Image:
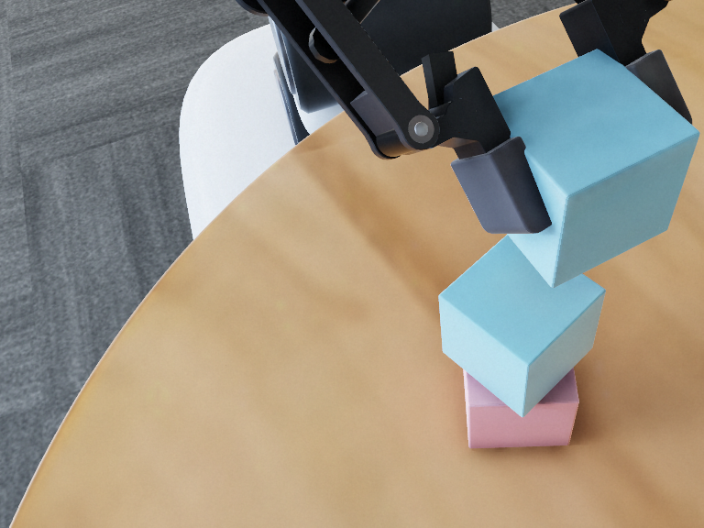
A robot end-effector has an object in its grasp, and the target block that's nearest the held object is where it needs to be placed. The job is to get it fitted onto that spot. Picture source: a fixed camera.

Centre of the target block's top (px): (521, 292)
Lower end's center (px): (569, 213)
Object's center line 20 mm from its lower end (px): (579, 151)
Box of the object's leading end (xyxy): [475, 146, 668, 290]
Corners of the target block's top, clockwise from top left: (436, 295), (514, 226), (608, 289), (528, 367)
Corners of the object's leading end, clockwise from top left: (475, 197), (584, 146), (668, 230), (551, 290)
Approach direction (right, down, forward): [0.13, 0.58, 0.81]
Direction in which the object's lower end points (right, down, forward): [0.11, 0.58, 0.81]
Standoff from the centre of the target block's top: 30 mm
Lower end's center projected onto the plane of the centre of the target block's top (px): (558, 286)
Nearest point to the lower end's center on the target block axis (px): (527, 220)
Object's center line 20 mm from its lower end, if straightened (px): (578, 152)
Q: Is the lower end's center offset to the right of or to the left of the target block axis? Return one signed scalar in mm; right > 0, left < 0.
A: +9
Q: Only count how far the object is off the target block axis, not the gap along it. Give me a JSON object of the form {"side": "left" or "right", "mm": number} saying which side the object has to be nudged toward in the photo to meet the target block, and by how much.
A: {"side": "left", "mm": 9}
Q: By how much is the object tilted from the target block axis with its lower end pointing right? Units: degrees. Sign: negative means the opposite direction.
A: -0.8
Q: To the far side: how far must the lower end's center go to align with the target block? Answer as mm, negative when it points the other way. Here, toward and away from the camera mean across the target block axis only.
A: -3
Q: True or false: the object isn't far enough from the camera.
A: False
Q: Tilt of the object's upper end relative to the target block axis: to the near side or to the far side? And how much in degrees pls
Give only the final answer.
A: 0.4° to the far side
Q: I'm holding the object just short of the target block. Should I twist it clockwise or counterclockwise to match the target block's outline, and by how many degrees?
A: Counterclockwise, 16.1 degrees.
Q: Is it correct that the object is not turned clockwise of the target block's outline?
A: No
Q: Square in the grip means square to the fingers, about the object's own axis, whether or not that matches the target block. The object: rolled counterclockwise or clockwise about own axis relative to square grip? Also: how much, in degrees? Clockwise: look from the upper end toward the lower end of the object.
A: 8.0° clockwise
